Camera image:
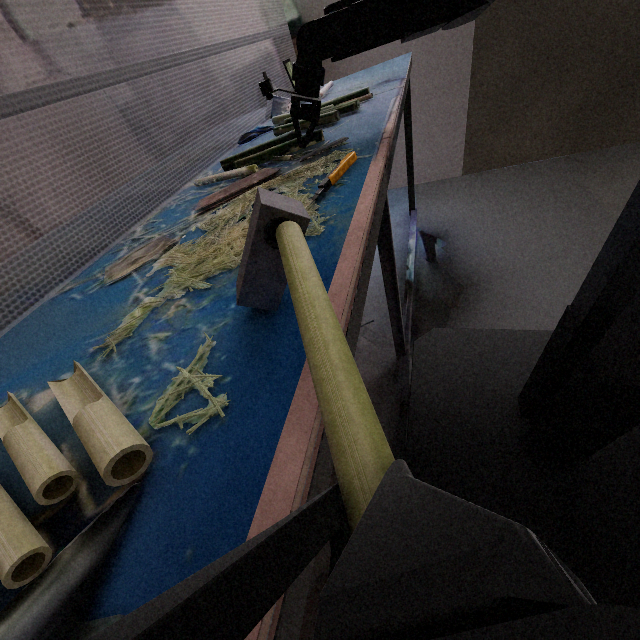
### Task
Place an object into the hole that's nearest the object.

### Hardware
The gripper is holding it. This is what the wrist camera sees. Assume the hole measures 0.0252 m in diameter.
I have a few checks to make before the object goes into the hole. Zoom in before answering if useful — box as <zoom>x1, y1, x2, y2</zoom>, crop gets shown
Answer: <zoom>220, 200, 320, 300</zoom>
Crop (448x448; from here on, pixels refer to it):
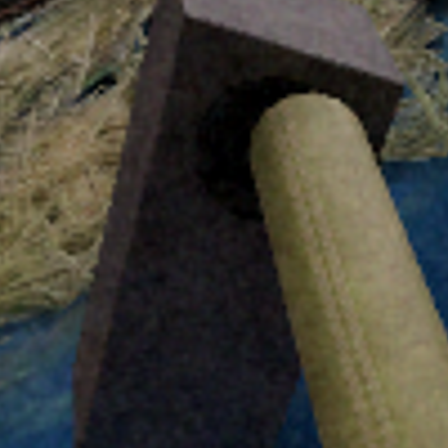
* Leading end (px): (308, 150)
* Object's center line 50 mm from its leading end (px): (359, 306)
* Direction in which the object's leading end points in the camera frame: [-0.24, -0.70, 0.68]
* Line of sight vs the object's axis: 28 degrees
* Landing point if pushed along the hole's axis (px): (305, 141)

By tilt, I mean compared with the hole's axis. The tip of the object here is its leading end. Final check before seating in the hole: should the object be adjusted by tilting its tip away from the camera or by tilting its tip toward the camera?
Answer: It should be adjusted by tilting its tip 3° away from the camera.

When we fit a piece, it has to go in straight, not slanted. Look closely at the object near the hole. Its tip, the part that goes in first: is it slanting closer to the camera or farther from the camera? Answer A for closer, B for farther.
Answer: A
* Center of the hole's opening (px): (272, 153)
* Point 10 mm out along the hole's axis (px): (279, 177)
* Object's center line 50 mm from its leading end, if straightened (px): (357, 291)

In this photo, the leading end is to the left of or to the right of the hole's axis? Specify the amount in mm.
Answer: Right, 6.4 mm

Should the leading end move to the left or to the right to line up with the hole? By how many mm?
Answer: Left, 6.4 mm

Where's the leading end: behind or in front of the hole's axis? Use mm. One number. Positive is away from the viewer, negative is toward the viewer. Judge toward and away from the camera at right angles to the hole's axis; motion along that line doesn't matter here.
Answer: -0.3
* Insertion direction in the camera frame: [-0.23, -0.66, 0.71]
